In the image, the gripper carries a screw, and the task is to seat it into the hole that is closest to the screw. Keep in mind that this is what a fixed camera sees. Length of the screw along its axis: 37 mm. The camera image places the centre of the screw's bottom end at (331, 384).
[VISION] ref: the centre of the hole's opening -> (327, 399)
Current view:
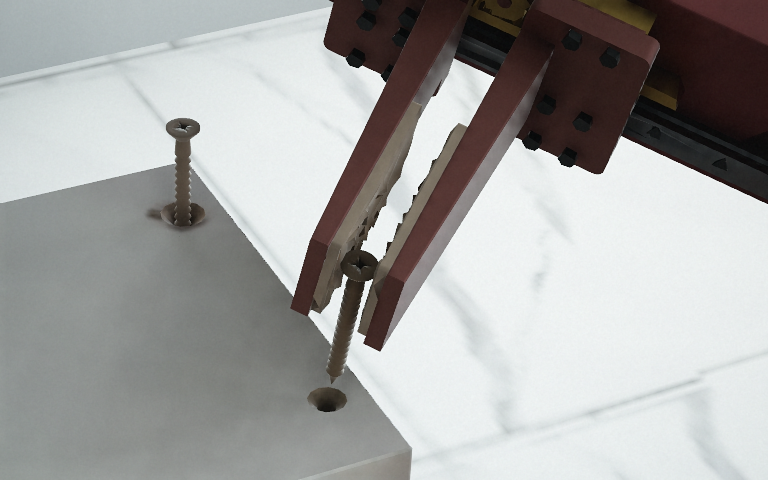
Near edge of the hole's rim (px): (326, 410)
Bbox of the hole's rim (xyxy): [310, 389, 343, 410]
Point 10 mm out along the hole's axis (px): (329, 358)
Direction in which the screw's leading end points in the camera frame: [-0.16, 0.64, 0.75]
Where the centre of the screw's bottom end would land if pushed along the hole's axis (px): (330, 392)
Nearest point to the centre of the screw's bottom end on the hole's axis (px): (327, 391)

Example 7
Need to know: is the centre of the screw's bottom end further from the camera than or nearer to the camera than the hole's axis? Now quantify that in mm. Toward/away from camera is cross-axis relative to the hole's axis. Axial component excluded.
2 mm further

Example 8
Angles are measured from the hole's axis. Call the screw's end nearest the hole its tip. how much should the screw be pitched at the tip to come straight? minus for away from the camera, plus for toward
+14°

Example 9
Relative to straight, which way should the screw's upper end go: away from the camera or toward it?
Its upper end should go away from the camera.

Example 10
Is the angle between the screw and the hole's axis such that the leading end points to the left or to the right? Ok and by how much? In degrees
7° left

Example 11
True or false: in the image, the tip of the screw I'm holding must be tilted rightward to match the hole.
True

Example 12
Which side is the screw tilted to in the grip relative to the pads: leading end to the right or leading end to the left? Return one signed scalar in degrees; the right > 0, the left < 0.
4
